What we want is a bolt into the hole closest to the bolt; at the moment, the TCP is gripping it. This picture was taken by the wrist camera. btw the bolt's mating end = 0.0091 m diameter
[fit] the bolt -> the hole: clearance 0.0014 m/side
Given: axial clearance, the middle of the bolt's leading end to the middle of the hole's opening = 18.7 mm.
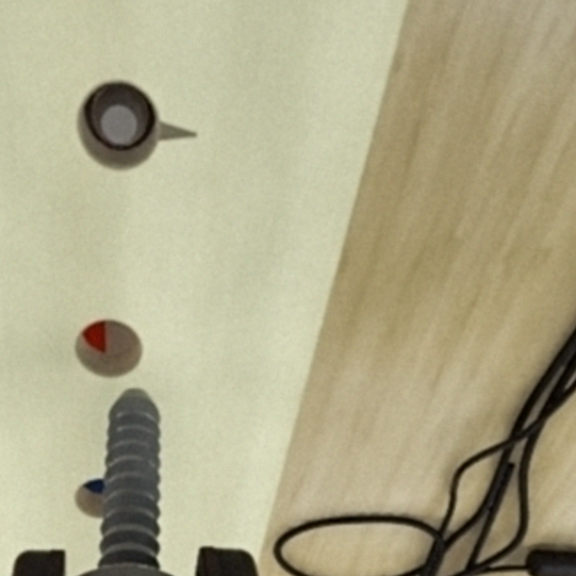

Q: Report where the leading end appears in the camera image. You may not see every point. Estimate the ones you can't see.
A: (135, 399)

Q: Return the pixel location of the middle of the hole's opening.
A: (109, 349)

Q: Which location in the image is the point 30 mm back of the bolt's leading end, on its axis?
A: (130, 536)

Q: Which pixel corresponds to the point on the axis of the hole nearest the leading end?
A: (105, 405)

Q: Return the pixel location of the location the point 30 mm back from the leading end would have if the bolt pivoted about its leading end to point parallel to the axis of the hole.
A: (132, 519)

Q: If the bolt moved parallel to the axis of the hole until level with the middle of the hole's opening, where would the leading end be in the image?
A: (136, 343)

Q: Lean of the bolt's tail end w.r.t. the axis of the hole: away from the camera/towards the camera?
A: Away

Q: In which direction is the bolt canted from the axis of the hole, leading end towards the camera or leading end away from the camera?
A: Towards

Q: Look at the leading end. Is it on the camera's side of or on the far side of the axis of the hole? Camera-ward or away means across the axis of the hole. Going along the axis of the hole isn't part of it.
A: Camera's side

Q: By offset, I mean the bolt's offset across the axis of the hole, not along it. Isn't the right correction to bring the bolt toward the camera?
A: No
